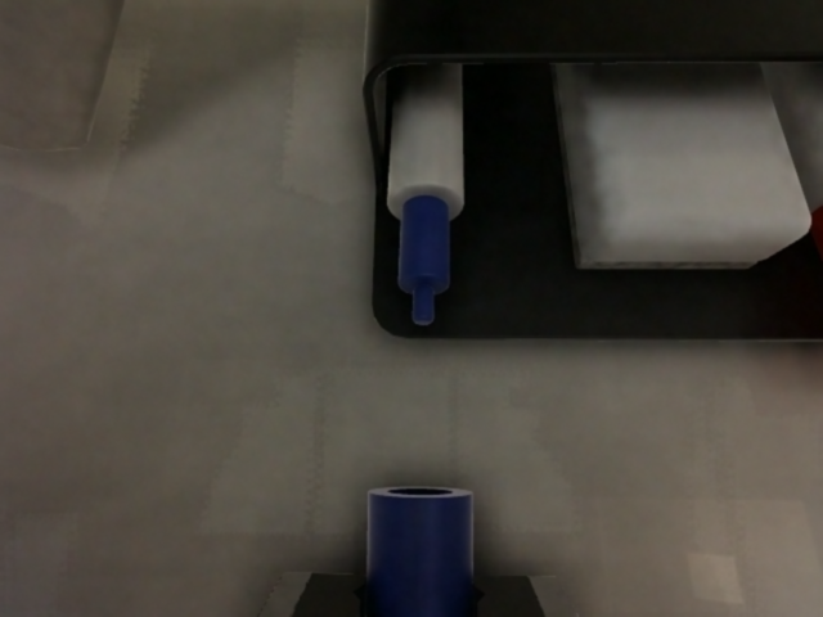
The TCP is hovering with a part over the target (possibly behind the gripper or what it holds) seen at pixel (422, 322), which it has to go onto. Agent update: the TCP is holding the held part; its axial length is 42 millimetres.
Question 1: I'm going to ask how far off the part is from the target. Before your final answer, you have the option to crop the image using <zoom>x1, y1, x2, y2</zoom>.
<zoom>240, 207, 650, 617</zoom>
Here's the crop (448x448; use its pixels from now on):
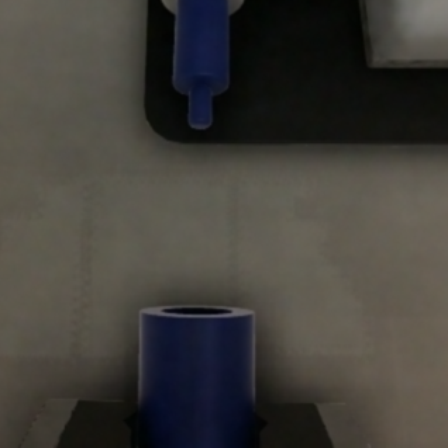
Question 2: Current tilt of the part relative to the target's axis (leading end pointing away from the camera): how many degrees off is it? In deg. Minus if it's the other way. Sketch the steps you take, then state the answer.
If it were straight, the part would be seen about 93° from end-on
It's seen about 95° from end-on
Its back end leans 95 - 93 = 2° away from the camera, so its leading end points towards the camera
=> -2
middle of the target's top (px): (199, 126)
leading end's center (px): (197, 310)
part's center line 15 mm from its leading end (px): (196, 413)
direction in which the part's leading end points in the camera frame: [0.01, -0.96, 0.29]
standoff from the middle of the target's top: 32.4 mm
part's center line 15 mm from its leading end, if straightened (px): (196, 414)
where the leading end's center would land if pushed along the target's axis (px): (198, 126)
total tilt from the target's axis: 3°
